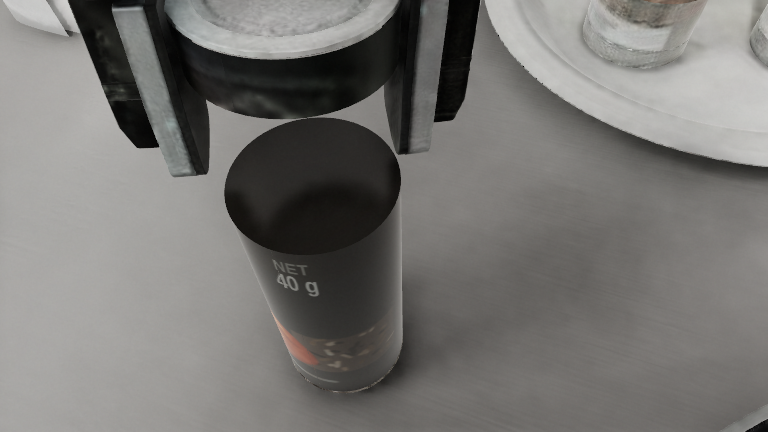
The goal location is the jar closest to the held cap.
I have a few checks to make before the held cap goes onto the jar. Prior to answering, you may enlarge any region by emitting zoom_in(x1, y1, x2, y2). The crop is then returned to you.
zoom_in(70, 0, 460, 390)
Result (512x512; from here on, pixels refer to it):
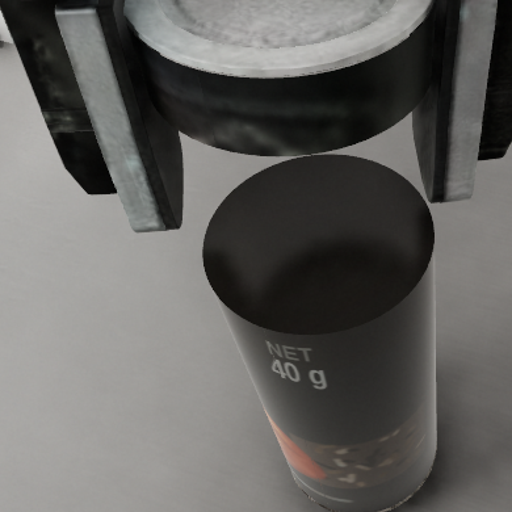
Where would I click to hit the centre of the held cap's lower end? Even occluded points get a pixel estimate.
(292, 60)
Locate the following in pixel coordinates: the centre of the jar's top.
(318, 236)
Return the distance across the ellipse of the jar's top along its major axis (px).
233 px
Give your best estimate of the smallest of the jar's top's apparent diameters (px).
178 px
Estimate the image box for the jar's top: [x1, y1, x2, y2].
[202, 154, 433, 334]
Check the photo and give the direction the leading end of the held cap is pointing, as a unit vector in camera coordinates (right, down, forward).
[-0.01, 0.62, 0.78]
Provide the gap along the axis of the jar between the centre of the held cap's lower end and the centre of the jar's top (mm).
33 mm
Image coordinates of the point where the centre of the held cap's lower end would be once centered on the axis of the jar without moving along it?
(287, 84)
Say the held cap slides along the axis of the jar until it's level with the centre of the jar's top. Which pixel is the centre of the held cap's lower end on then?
(322, 213)
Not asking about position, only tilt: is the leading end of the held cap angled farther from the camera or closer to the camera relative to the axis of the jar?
Closer
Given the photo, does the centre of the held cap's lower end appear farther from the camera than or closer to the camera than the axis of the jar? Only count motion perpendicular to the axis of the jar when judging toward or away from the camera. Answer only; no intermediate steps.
Farther
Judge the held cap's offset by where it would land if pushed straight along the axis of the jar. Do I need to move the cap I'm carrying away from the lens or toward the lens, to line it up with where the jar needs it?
I need to move it toward the lens.
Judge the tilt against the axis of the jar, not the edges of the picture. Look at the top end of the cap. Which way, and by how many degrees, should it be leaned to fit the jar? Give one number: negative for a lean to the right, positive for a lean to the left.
+3°
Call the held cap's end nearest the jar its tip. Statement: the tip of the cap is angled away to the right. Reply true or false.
false
